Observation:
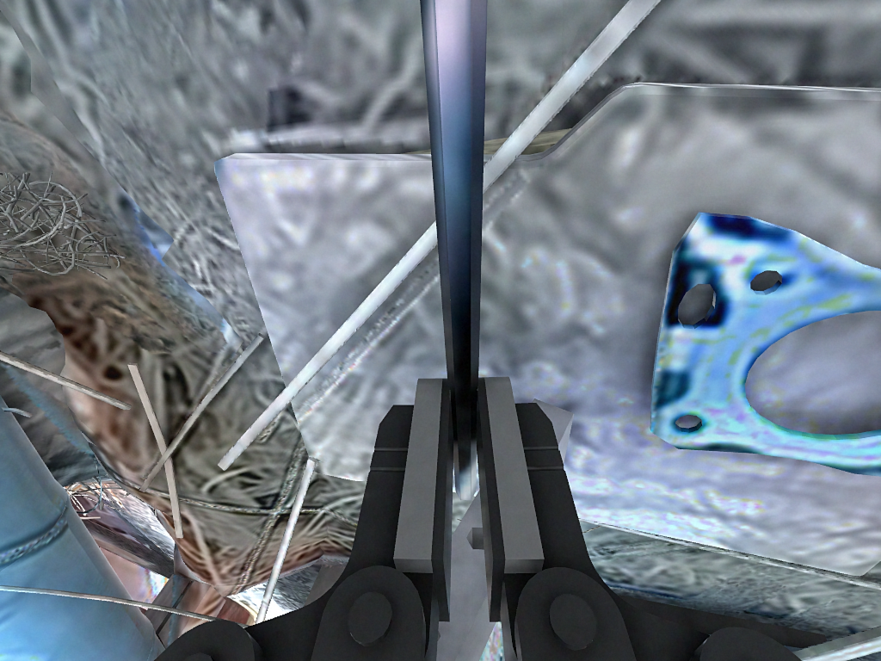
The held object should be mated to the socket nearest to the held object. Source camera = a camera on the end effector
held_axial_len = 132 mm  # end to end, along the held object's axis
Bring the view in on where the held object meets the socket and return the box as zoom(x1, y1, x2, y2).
zoom(350, 390, 560, 600)
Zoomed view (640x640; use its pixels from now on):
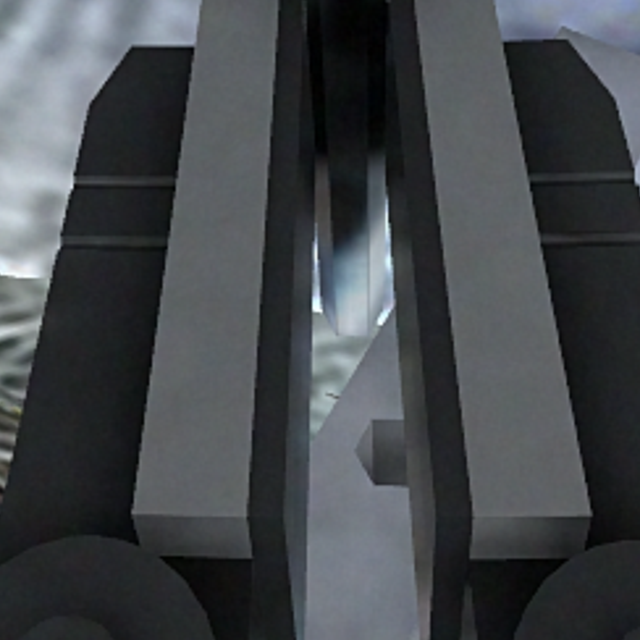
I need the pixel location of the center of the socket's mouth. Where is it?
(392,452)
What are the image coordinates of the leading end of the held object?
(352,309)
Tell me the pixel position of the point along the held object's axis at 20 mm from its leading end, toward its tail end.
(350,216)
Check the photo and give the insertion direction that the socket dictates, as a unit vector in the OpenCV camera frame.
[0.06, 0.80, 0.60]
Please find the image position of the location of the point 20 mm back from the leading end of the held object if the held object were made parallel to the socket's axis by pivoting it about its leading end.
(347,180)
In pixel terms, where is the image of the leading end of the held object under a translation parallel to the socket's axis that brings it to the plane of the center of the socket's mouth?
(355,379)
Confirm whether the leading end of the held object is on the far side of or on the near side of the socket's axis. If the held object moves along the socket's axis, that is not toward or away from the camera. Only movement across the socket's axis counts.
far side
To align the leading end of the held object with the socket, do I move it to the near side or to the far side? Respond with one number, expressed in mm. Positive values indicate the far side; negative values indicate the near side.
-7
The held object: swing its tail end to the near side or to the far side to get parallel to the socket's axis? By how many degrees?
10° to the far side
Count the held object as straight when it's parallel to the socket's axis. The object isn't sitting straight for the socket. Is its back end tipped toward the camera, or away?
Toward
